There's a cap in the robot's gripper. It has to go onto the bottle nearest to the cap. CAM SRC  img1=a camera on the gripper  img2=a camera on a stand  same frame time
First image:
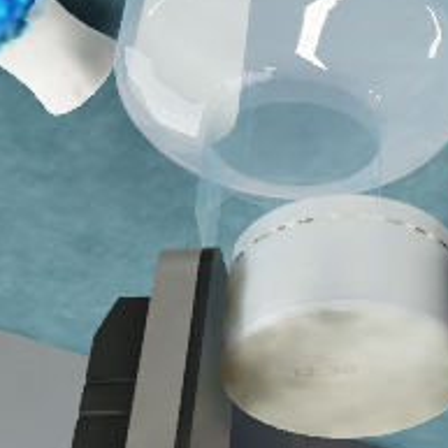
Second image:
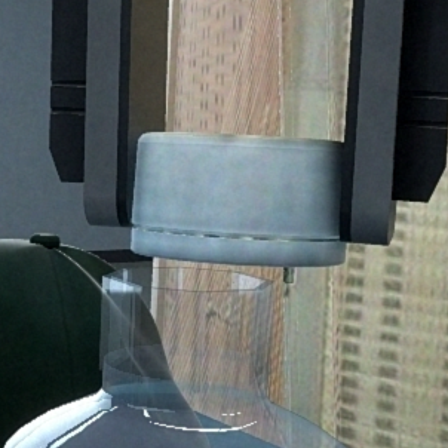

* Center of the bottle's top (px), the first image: (291, 232)
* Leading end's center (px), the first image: (348, 267)
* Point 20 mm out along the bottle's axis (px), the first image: (284, 365)
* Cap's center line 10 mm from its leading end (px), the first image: (347, 330)
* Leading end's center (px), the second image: (237, 256)
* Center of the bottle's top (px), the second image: (189, 278)
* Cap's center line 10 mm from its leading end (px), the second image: (240, 189)
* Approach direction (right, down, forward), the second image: [-0.04, 1.00, 0.05]
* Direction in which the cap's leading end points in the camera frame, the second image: [-0.05, 1.00, 0.00]
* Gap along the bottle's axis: 4 mm
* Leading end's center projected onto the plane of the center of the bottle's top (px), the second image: (235, 285)
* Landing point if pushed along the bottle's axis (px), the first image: (348, 241)

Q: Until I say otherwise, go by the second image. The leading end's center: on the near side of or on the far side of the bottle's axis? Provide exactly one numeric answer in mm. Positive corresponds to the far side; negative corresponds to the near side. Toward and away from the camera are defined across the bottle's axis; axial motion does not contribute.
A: -4

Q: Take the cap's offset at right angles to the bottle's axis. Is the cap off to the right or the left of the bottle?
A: It's off to the right.

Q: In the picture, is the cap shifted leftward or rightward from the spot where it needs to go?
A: It's shifted rightward.

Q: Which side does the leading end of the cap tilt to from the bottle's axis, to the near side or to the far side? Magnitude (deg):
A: 3° to the near side

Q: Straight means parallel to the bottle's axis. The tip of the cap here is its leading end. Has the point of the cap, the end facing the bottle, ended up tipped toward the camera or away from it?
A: Toward the camera

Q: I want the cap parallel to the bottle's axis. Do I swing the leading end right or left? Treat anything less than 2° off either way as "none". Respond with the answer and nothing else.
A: none

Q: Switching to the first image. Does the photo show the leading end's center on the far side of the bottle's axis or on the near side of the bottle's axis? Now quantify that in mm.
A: 2 mm to the far side

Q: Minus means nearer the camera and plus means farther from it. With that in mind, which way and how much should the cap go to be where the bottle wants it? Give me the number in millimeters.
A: -2 mm
